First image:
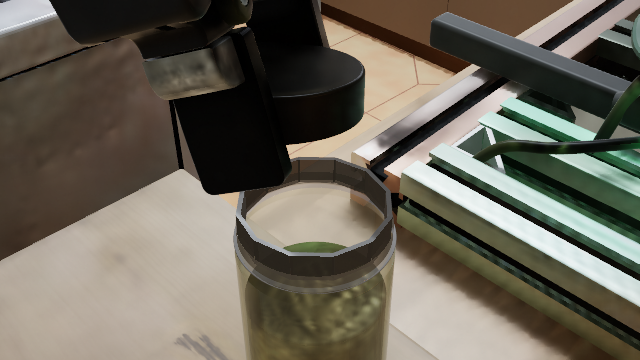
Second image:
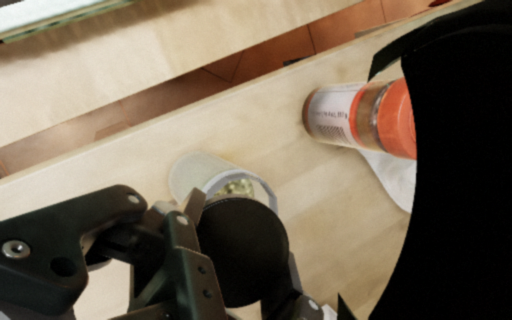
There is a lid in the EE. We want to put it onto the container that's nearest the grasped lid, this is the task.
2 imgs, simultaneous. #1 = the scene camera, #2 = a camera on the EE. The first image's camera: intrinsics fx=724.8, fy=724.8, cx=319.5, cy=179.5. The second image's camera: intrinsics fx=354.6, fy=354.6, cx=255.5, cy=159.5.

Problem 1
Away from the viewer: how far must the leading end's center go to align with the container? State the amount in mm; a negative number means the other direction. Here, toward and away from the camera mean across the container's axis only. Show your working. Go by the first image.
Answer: The first image: leading end at [271, 110], container at [314, 202]
The second image: leading end at [231, 245], container at [242, 215]
Let g be the gap along the axis, d the offset away from the first image's camera, and s the offset to the right in the first image
s ≈ -11.1 mm
In the first image it looks 25.3 mm out along the axis: 0.77 g + 0.64 d + 0.02 s = 25.3
In the second image it looks 4.6 mm out along the axis: 0.46 g - 0.83 d - 0.33 s = 4.6
Solving: g = 23.3 mm, d = 11.8 mm
So: -11.8
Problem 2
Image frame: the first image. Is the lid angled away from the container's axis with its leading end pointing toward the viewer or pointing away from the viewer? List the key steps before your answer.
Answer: Leading end at [271, 110]
10 mm back along its center line: [270, 75]
If it were straight, that would be at [269, 78]
The difference has a component of 4.1 px away from the viewer
At about 1.9 px/mm, that's 4.1 / 1.9 = 2.2 mm
Its back end leans asin(2.2 / 10) = 13° that way, so its leading end points toward the viewer
So: Toward
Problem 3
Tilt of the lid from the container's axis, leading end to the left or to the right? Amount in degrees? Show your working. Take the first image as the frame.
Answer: Leading end at [271, 110]
10 mm back along its center line: [270, 75]
If it were straight, that would be at [269, 78]
The difference has a component of 1.1 px to the right
At about 3.76 px/mm, that's 1.1 / 3.76 = 0.3 mm
Its back end leans asin(0.3 / 10) = 2° that way, so its leading end points to the left
So: 2° left
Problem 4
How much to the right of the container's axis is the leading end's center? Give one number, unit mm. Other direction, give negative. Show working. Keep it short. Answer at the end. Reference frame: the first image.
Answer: Leading end at [271, 110], container at [314, 202]
Gap along the axis ≈ 23.5 mm
Pushed straight on, it lands at [274, 178]
Its miss has a component of 38.5 px to the left
Scale that way ≈ 3.48 px/mm
Offset = 38.5 / 3.48 = 11.1 mm
So: -11.1
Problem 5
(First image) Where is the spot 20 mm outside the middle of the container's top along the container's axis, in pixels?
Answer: [313, 144]
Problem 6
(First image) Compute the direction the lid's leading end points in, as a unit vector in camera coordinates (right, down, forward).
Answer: [-0.02, 0.90, 0.43]
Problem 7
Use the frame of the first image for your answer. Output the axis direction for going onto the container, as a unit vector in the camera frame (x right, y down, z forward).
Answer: [0.00, 0.79, 0.62]
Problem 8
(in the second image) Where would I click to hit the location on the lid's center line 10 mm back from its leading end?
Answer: [234, 252]
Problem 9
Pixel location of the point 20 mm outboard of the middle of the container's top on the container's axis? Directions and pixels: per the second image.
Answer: [257, 226]
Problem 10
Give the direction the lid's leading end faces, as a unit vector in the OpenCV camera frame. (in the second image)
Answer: [-0.21, -0.05, 0.98]
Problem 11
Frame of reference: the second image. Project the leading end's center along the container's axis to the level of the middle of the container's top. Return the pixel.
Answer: [217, 230]
